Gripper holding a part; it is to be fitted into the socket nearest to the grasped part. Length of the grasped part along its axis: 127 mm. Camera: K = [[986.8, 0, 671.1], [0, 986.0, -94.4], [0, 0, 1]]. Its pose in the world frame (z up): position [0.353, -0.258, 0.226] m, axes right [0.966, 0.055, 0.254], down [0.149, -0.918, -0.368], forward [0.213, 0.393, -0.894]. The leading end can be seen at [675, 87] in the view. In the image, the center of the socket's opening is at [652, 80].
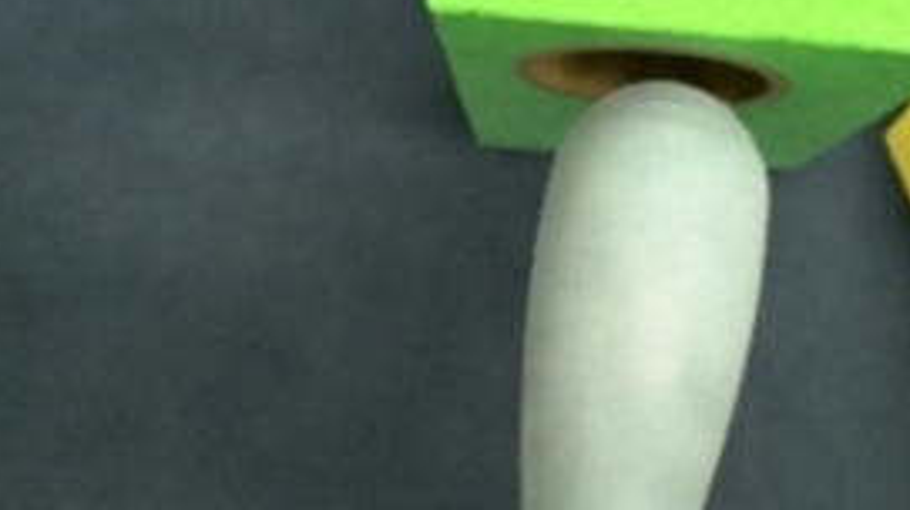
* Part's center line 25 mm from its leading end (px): [648, 253]
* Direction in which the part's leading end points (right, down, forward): [0.15, -0.85, 0.51]
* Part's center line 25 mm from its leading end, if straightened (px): [665, 259]
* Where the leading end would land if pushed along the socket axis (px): [675, 82]
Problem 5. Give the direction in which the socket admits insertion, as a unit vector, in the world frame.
[0.00, 1.00, 0.00]
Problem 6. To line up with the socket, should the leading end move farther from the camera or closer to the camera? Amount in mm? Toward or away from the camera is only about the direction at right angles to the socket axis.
Can't tell exactly from this view: somewhere between 8 mm closer and 2 mm farther. I'd look again from closer, or from another side.
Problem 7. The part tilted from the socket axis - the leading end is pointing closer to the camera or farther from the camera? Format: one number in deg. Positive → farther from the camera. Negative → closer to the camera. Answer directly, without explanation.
8
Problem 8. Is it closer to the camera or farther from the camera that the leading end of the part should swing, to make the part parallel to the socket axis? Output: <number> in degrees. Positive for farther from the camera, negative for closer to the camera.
-8
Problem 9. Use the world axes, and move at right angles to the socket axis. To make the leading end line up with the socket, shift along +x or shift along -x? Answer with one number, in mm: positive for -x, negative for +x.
4
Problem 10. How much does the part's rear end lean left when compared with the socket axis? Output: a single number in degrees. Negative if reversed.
6
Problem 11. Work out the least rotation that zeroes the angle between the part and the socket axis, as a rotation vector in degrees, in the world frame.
[6, 0, 7]
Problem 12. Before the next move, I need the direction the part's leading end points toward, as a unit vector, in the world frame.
[0.13, 0.99, -0.11]
